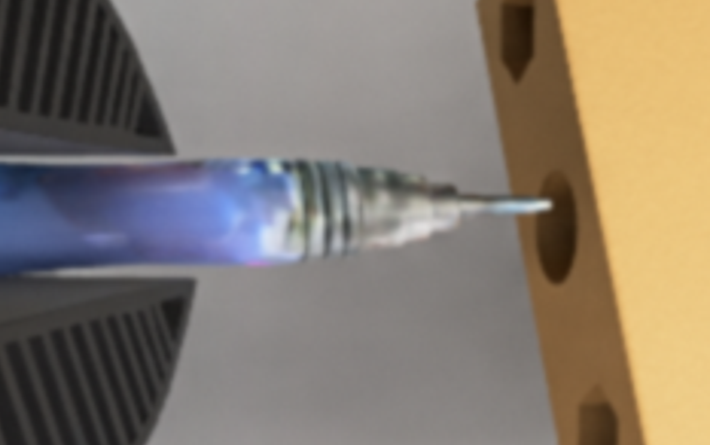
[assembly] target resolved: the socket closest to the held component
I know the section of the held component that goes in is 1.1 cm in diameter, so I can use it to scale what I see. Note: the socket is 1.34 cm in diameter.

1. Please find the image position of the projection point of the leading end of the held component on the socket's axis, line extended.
x=528, y=227
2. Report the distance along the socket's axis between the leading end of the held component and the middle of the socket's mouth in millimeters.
3 mm
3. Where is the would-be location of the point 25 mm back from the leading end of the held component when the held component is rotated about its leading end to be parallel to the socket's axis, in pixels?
x=330, y=196
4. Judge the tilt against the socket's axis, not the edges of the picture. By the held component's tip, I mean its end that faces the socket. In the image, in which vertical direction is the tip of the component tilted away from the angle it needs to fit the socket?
Up
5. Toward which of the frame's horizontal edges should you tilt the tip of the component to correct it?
Toward the bottom edge
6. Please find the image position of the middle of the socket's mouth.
x=555, y=227
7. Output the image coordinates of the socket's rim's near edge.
x=577, y=228
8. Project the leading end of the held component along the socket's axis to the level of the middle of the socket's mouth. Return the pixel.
x=579, y=204
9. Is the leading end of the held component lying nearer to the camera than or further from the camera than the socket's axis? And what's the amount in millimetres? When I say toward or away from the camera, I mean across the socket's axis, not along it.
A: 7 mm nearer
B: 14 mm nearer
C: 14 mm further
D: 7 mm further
A
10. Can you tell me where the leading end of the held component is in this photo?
x=551, y=203
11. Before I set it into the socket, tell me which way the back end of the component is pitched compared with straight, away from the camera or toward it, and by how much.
Away from the camera by 5°
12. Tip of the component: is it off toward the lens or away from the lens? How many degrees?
Toward the lens, 5°
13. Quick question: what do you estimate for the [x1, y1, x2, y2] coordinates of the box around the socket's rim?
[535, 170, 577, 284]
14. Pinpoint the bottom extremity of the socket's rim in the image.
x=555, y=285
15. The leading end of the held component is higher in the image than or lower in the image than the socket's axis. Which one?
higher
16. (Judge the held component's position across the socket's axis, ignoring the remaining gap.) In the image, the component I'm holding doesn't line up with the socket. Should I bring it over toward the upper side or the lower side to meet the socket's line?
lower
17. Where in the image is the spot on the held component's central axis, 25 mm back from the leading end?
x=326, y=209
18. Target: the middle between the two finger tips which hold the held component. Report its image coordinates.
x=53, y=217
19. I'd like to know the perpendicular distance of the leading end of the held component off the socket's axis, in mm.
8
